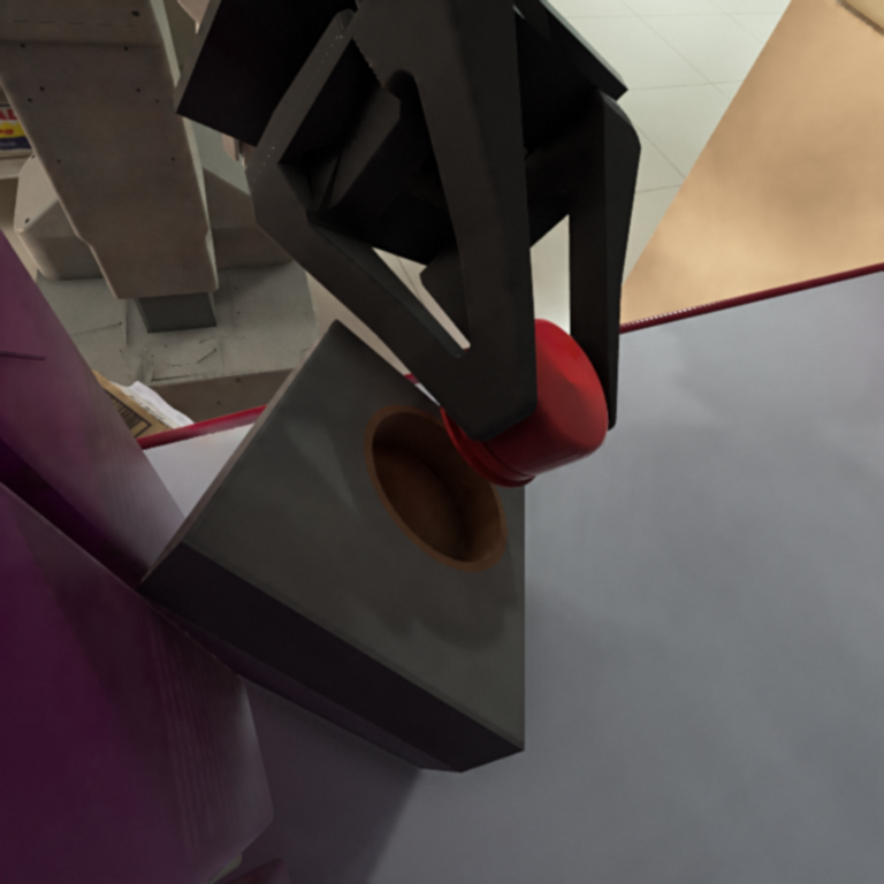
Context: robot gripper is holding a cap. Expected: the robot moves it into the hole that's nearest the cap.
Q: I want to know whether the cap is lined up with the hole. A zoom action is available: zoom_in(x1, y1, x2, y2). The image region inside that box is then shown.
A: zoom_in(260, 260, 650, 650)
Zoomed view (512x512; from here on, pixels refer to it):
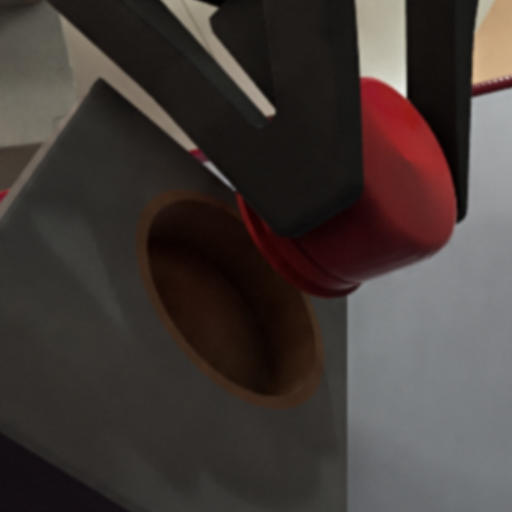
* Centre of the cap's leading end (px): (303, 207)
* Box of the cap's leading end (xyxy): [231, 118, 364, 300]
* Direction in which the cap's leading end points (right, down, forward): [-0.68, 0.34, 0.65]
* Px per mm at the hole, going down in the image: 5.8
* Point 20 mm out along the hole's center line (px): (322, 227)
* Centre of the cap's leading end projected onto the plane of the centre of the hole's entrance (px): (237, 258)
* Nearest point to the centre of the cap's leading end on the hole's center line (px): (306, 239)
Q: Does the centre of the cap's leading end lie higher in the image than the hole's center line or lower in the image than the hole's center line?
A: Higher
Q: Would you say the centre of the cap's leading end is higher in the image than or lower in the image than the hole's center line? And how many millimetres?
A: Higher, 4.6 mm
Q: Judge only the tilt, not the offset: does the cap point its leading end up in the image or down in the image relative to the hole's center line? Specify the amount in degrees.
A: Up, 10 deg
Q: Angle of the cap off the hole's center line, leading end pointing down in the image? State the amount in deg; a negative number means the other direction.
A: -10
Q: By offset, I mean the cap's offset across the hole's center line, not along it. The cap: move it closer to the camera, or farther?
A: Closer
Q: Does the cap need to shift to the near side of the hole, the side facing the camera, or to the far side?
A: near
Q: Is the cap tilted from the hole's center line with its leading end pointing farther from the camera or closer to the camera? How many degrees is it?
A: Farther, 11 deg
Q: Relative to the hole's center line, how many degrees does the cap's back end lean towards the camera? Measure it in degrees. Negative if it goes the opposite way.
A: 11
